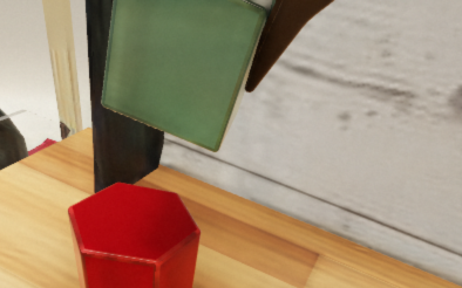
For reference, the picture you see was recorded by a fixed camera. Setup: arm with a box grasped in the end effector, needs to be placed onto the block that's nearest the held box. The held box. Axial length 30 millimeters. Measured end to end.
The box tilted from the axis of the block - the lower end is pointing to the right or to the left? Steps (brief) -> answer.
Lower end at (175, 112)
20 mm back along its center line: (197, 26)
If it were straight, that would be at (181, 23)
The difference has a component of 15.7 px to the right
At about 4.5 px/mm, that's 15.7 / 4.5 = 3.5 mm
Its top leans asin(3.5 / 20) = 10° that way, so its lower end points to the left
Final answer: left
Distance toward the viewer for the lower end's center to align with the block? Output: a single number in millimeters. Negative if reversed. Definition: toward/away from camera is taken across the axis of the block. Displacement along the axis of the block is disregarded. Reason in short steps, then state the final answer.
Lower end at (175, 112), block at (134, 218)
Gap along the axis ≈ 33.7 mm
Pushed straight on, it lands at (168, 216)
Its miss has a component of 3.8 px away from the viewer
Scale that way ≈ 1.95 px/mm
Offset = 3.8 / 1.95 = 1.9 mm
Final answer: 1.9
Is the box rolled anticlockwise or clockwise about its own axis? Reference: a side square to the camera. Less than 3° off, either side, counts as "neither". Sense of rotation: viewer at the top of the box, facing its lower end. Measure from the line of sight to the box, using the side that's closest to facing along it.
clockwise
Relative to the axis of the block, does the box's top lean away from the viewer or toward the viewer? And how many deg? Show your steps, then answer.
Lower end at (175, 112)
20 mm back along its center line: (197, 26)
If it were straight, that would be at (181, 23)
The difference has a component of 0.7 px away from the viewer
At about 1.3 px/mm, that's 0.7 / 1.3 = 0.5 mm
Its top leans asin(0.5 / 20) = 1° that way, so its lower end points toward the viewer
Final answer: 1° away
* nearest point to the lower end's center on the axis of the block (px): (133, 111)
